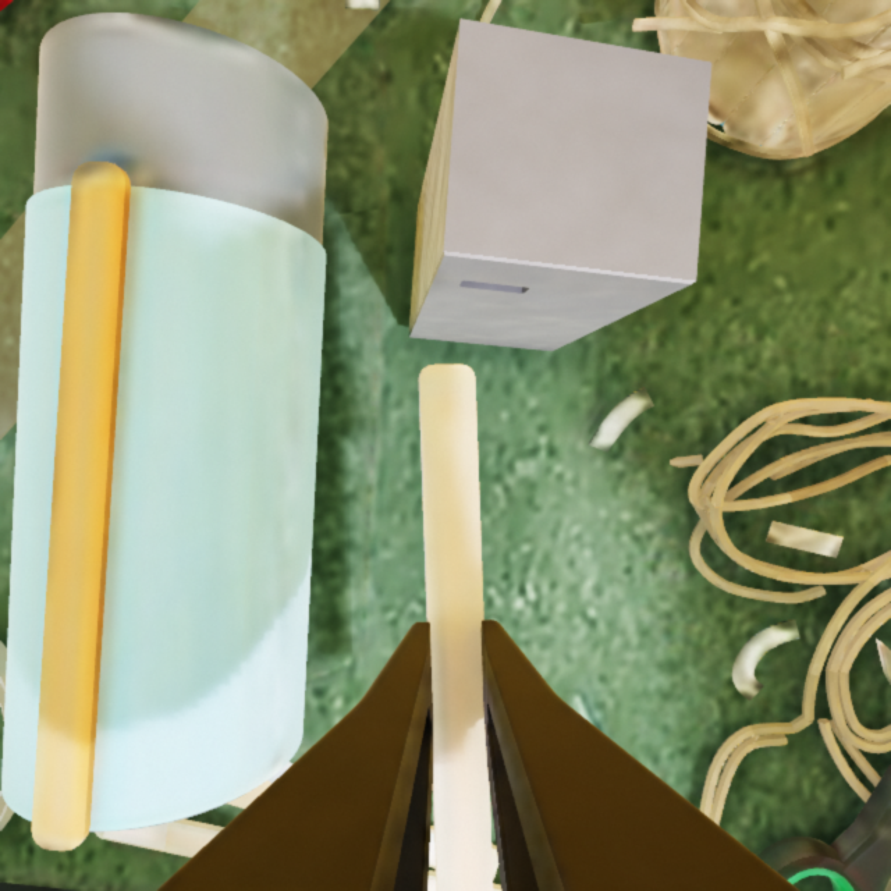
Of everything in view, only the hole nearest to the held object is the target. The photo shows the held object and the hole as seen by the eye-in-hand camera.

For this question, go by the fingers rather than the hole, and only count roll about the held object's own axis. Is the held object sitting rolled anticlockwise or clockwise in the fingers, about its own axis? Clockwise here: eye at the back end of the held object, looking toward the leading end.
clockwise

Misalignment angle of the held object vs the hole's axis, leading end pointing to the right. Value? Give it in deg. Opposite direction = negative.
-6

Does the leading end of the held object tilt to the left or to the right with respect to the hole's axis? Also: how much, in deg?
6° left

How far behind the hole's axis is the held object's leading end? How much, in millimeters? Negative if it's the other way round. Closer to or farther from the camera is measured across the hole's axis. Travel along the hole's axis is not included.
-2.6

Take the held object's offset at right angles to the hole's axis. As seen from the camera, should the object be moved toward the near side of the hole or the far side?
far

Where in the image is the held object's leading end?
(446,364)

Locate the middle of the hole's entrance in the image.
(493,287)

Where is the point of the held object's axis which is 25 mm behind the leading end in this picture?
(451,495)

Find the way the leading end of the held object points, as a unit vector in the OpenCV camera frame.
[-0.03, -1.00, 0.00]

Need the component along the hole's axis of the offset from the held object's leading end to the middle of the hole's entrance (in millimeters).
16.1

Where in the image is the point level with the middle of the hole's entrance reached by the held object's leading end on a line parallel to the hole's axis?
(452,280)

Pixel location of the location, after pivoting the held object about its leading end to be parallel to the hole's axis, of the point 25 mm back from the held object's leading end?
(437,495)

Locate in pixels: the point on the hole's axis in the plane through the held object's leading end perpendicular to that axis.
(488,369)

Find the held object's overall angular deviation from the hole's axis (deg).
6
